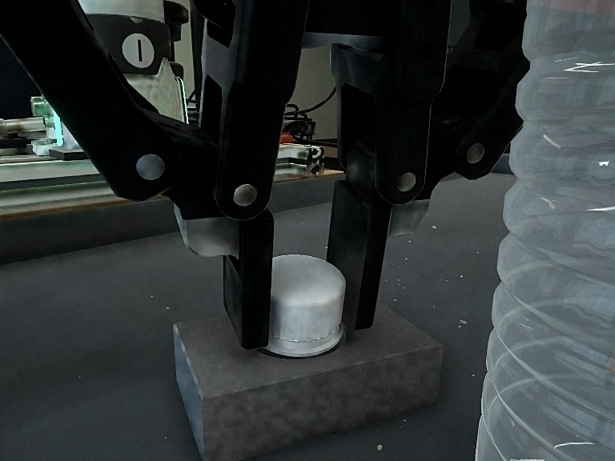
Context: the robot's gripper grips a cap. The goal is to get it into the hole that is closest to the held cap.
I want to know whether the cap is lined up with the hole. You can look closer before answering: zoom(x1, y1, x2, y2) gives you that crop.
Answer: zoom(200, 200, 390, 390)
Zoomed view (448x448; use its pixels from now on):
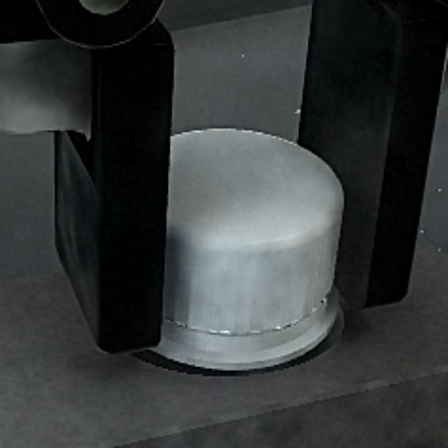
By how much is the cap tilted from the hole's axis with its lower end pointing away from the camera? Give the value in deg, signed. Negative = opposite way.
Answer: +12
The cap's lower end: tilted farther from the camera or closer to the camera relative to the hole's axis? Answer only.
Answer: farther
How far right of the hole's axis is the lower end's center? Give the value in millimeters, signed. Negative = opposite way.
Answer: 0
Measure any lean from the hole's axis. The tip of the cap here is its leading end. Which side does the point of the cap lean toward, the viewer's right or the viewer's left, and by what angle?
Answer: The viewer's left, 4°
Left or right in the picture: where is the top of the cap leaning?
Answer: Right
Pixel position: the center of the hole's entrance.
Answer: [226, 316]
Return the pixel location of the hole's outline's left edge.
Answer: [107, 316]
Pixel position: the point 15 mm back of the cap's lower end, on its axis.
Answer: [233, 190]
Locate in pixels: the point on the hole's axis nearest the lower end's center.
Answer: [226, 293]
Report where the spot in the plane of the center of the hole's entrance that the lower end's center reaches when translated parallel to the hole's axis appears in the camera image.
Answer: [224, 319]
